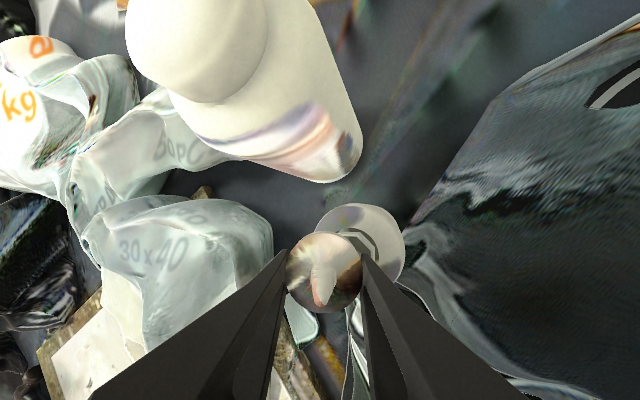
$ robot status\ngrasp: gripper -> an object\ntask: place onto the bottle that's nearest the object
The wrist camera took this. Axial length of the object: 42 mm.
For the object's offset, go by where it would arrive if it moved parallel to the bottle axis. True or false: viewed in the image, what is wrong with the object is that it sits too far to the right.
False
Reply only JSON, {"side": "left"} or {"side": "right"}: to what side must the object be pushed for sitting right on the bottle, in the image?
{"side": "right"}
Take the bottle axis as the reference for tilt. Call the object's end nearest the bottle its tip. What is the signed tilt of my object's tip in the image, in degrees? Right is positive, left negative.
-15°
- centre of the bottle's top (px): (347, 259)
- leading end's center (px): (324, 265)
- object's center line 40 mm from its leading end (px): (321, 299)
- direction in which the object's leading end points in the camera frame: [0.05, 0.02, 1.00]
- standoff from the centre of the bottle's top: 14.9 mm
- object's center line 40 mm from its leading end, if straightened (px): (292, 295)
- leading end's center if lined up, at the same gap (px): (342, 266)
